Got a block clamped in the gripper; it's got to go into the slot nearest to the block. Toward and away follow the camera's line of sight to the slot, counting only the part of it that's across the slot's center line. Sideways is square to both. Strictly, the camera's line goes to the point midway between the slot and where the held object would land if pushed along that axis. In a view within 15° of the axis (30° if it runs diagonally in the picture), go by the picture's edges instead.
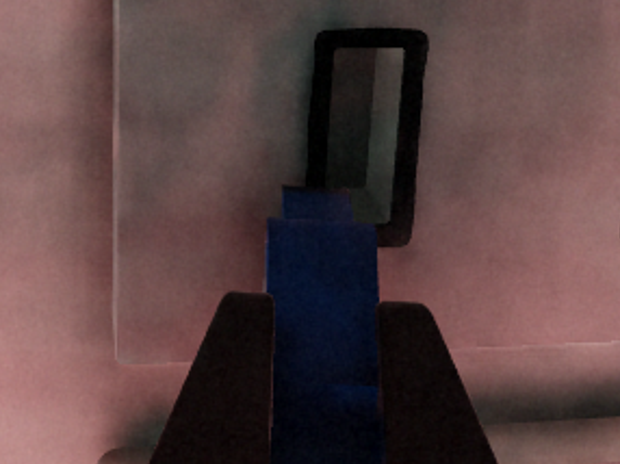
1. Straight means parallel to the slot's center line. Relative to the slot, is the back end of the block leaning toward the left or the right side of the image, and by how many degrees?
Toward the left side, 9 degrees
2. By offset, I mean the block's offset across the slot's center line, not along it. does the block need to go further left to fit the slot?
no
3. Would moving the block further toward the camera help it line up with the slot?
Yes
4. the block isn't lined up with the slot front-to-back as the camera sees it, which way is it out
back, away from the camera
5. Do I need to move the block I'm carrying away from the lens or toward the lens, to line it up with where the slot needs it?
I need to move it toward the lens.
